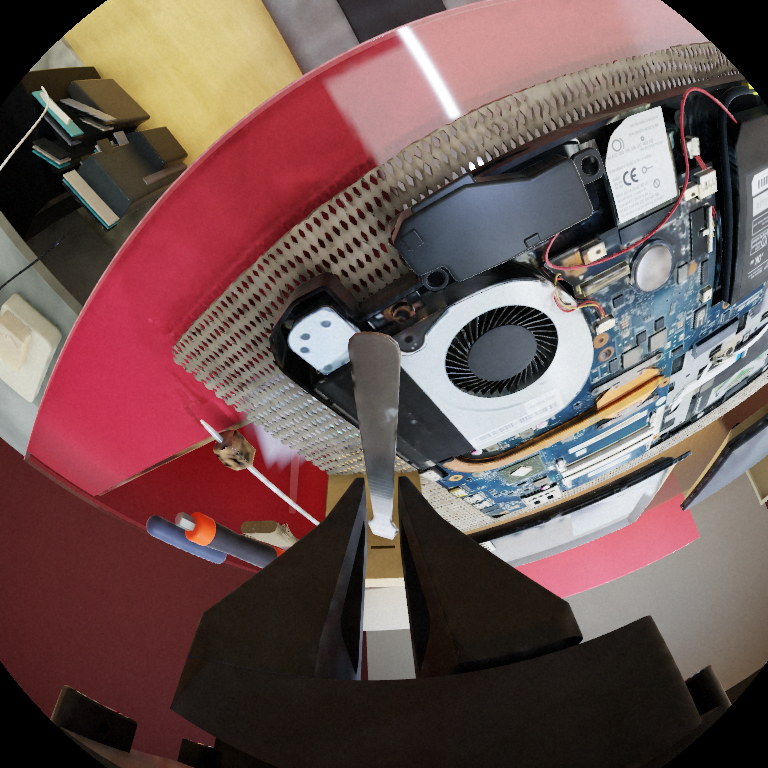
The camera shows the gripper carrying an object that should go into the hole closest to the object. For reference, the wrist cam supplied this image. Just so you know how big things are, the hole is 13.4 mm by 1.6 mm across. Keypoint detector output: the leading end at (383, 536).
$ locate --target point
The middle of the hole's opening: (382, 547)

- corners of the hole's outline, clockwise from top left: (370, 546), (395, 545), (395, 548), (370, 548)
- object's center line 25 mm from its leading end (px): (382, 519)
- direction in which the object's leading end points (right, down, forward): [0.02, 0.69, 0.72]
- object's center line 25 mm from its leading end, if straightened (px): (382, 519)
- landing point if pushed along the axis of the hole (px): (383, 547)

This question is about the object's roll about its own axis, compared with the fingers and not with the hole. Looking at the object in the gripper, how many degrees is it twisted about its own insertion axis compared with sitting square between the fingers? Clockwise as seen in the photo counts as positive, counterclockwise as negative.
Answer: 18°

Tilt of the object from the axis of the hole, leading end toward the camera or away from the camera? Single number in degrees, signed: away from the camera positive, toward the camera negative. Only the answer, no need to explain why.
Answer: 0

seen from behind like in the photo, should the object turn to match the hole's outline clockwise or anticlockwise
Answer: anticlockwise

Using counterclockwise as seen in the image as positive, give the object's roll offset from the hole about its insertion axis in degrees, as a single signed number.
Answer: -18
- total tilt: 0 degrees
